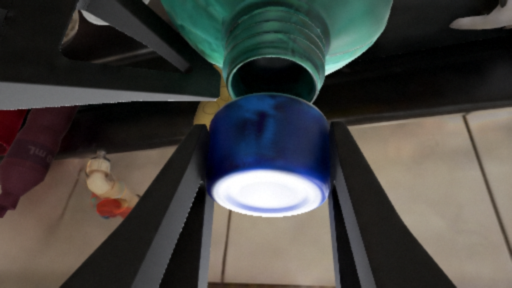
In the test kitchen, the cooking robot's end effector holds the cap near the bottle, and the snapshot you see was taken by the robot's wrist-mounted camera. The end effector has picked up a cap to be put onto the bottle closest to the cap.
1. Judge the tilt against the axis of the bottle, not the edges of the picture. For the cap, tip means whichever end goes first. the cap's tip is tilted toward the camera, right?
no

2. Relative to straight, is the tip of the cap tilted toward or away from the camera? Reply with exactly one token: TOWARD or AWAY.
AWAY

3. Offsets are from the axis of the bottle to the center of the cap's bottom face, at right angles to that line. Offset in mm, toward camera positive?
-7.4 mm

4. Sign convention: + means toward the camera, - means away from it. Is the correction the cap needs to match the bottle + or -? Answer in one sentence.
The correction is +.
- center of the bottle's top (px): (272, 89)
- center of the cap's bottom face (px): (269, 132)
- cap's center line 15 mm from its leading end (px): (267, 178)
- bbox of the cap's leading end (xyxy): [210, 91, 329, 162]
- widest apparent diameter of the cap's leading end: 120 px
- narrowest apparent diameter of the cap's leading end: 70 px
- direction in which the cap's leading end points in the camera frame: [0.05, -0.83, 0.55]
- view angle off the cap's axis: 54°
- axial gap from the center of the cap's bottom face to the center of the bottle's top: 10.0 mm
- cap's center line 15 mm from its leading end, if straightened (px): (266, 178)
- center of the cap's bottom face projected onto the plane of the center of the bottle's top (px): (271, 105)
